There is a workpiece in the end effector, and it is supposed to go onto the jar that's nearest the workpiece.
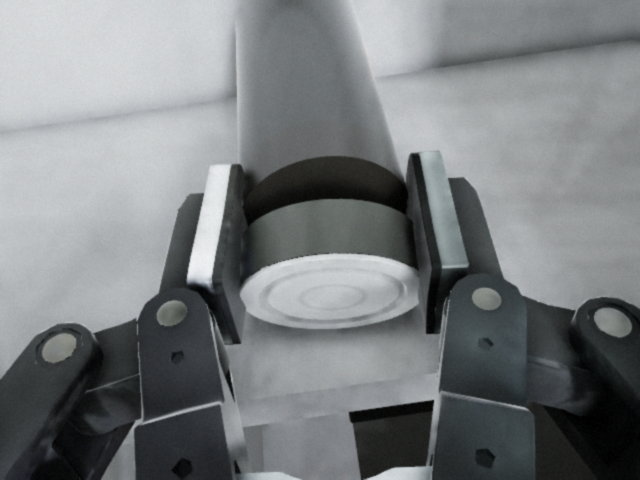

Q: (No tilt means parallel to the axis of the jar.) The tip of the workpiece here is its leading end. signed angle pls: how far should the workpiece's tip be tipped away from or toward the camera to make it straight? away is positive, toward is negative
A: +11°
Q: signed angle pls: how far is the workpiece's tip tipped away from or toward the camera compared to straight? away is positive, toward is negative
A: -11°
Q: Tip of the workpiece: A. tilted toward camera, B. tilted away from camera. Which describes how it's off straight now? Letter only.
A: A
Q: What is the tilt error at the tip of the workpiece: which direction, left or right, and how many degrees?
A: Right, 5°
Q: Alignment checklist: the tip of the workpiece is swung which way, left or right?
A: right
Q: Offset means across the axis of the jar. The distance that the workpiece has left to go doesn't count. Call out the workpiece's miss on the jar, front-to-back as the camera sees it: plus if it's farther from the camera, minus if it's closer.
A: +0.7 mm
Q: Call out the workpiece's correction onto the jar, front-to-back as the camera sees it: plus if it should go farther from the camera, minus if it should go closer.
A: -0.7 mm
